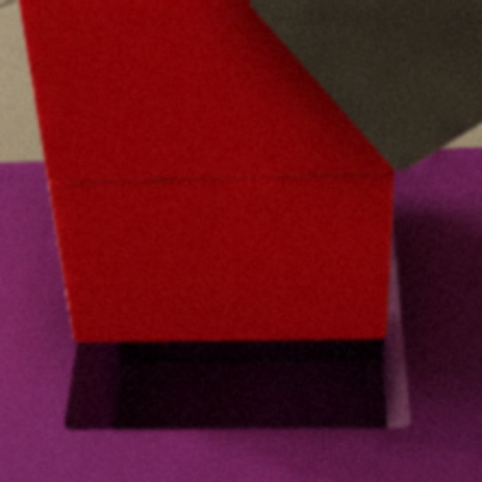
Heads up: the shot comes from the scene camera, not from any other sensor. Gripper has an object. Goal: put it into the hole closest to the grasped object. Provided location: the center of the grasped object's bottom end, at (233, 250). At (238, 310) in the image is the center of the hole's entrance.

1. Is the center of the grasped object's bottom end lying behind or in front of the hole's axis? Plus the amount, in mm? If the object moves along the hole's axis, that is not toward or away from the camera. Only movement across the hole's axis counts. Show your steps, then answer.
Bottom at (233, 250), hole at (238, 310)
Gap along the axis ≈ 4.8 mm
Pushed straight in, it lands at (235, 282)
Its miss has a component of 27.8 px away from the viewer
Scale that way ≈ 6.03 px/mm
Offset = 27.8 / 6.03 = 4.6 mm
=> Behind, 4.6 mm
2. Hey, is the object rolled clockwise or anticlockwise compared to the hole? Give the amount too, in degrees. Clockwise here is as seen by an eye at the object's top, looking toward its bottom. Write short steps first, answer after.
Across its bottom, its midline runs from (91, 253) to (380, 247)
Matched to the hole, that would run from (91, 253) to (380, 246)
So it's rolled about 0°
=> 0°
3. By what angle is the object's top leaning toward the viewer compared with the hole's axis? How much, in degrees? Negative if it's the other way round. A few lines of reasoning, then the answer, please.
If it were straight, the object would be seen about 50° from end-on
It's seen about 55° from end-on
Its top leans 55 - 50 = 5° away from the viewer, so its bottom points toward the viewer
=> -5
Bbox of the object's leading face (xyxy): [72, 169, 387, 343]
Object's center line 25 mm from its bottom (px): (222, 39)
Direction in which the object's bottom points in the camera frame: [0.09, 0.75, 0.66]
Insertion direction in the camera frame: [0.09, 0.69, 0.72]
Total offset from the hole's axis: 4.6 mm
